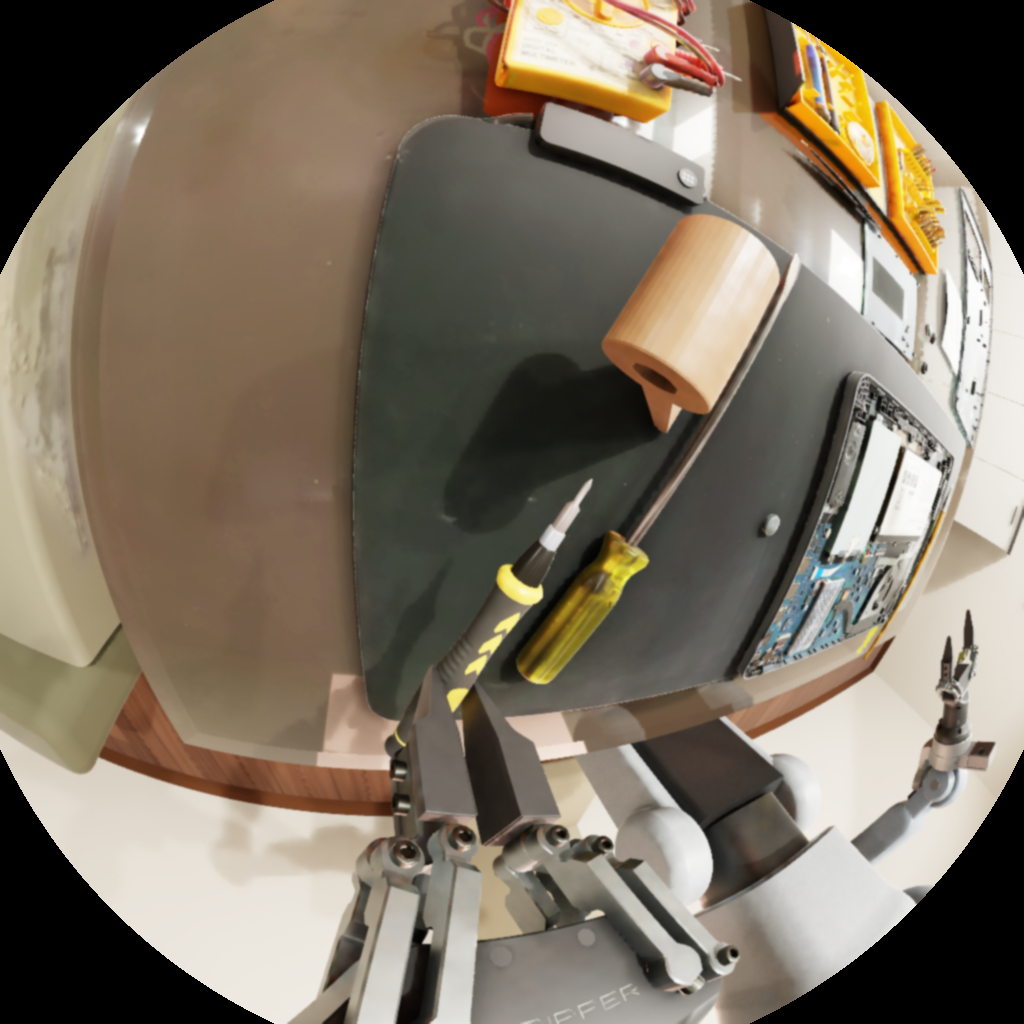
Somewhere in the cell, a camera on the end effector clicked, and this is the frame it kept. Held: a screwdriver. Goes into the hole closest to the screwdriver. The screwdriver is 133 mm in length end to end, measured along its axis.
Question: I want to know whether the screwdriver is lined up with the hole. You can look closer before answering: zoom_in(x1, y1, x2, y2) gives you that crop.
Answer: zoom_in(460, 330, 790, 660)
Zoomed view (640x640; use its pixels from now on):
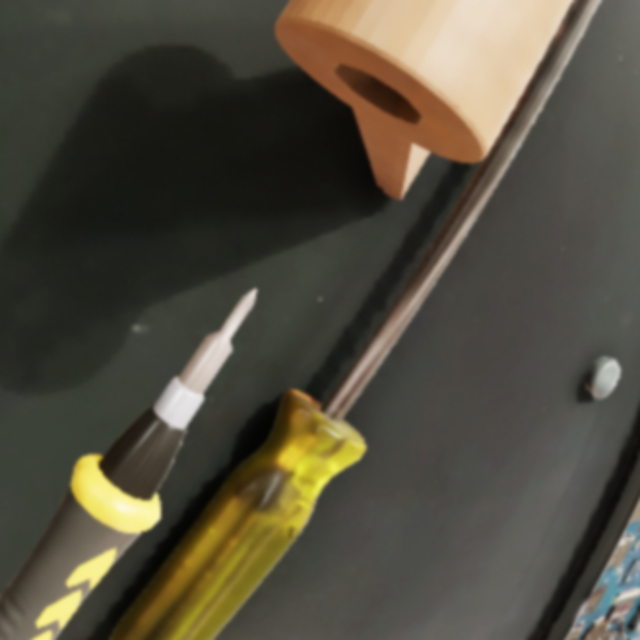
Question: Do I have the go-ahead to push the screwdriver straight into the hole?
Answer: Not yet. Shift the screwdriver 1.8 mm toward the camera. Then push it straight in.
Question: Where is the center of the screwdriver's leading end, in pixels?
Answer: [255, 288]
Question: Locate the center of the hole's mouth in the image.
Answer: [378, 94]
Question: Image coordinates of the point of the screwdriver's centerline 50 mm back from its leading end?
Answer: [69, 559]
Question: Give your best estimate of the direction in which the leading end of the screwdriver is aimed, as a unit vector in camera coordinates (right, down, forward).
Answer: [0.52, -0.81, -0.26]
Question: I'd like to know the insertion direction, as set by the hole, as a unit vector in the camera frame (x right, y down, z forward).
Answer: [0.52, -0.82, -0.24]
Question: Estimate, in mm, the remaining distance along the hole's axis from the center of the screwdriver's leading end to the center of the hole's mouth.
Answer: 31.4 mm
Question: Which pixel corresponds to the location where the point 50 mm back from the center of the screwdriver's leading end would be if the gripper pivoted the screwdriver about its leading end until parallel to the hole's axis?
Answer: [69, 565]
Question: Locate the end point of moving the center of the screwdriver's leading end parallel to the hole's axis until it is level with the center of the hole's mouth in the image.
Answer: [376, 97]
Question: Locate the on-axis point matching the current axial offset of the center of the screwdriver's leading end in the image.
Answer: [255, 289]
